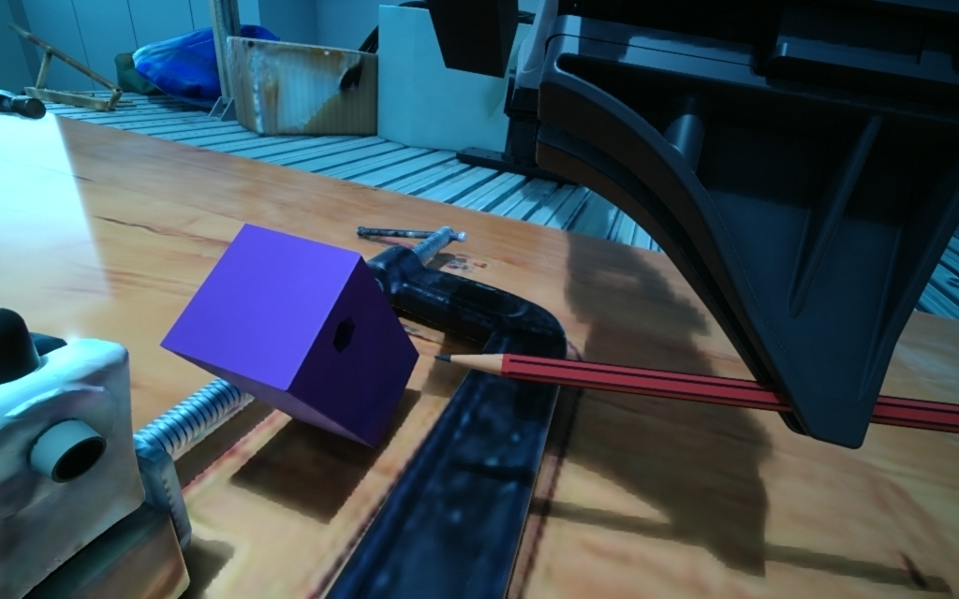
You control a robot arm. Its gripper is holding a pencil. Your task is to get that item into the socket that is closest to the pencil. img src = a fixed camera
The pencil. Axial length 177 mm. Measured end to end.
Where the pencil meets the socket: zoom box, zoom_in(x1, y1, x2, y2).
zoom_in(310, 210, 620, 520)
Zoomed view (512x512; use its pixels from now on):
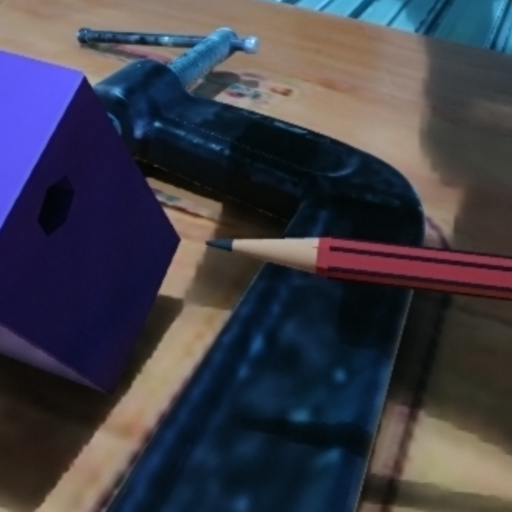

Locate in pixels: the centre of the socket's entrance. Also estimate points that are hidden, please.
(56, 205)

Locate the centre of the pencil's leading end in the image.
(205, 242)

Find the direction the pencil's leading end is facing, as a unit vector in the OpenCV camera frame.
[-0.99, -0.10, 0.12]

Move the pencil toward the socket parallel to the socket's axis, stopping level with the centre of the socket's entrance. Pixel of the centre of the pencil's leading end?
(68, 200)

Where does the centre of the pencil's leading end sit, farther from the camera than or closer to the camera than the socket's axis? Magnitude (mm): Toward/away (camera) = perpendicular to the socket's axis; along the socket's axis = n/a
farther, 3.4 mm

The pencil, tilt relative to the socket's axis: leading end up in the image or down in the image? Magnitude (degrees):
down, 10°

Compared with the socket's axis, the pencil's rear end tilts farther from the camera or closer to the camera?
farther

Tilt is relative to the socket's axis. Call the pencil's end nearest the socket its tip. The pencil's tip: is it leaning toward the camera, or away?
toward
